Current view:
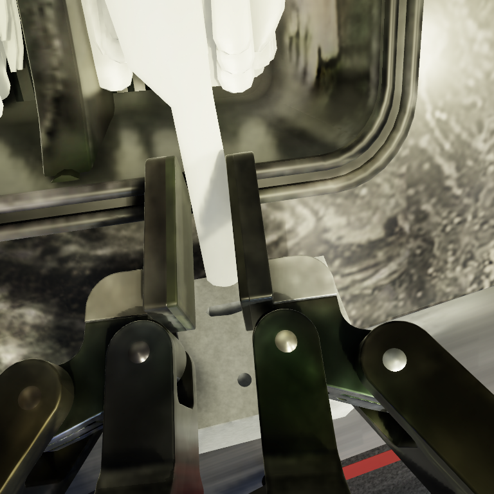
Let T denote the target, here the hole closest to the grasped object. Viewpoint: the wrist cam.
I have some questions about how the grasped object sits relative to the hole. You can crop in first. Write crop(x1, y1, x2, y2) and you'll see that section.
crop(110, 140, 290, 320)
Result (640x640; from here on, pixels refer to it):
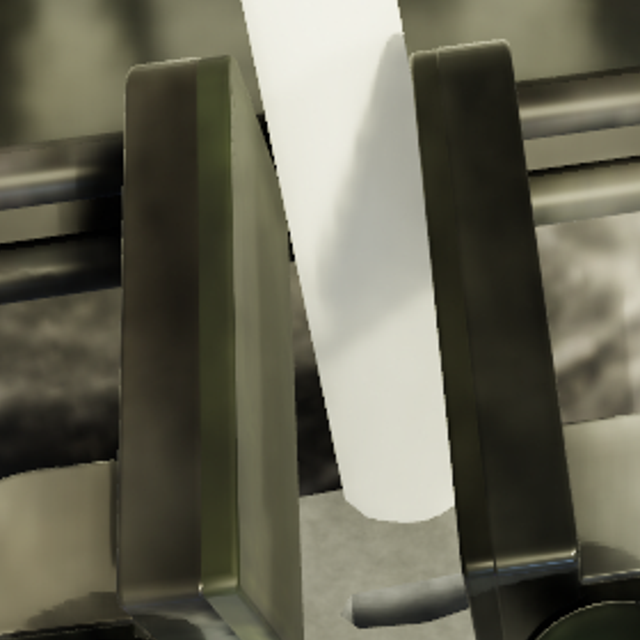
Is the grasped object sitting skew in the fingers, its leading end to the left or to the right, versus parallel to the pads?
right
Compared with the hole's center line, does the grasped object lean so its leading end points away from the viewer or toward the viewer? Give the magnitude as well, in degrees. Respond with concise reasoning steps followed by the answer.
If it were straight, the grasped object would be seen about 29° from end-on
It's seen about 34° from end-on
Its tail end leans 34 - 29 = 5° away from the viewer, so its leading end points toward the viewer
Final answer: toward, 5 degrees
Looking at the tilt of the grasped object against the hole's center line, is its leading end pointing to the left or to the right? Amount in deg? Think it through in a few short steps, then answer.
Leading end at (424,513)
50 mm back along its center line: (325,108)
If it were straight, that would be at (435,147)
The difference has a component of 112.0 px to the left
At about 14.92 px/mm, that's 112.0 / 14.92 = 7.5 mm
Its tail end leans asin(7.5 / 50) = 9° that way, so its leading end points to the right
Final answer: right, 9 degrees
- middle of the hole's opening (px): (417,602)
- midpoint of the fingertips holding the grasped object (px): (340,122)
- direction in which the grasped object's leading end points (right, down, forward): [0.10, 0.62, 0.78]
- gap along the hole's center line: 19.0 mm
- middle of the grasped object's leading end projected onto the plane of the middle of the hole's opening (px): (421,602)
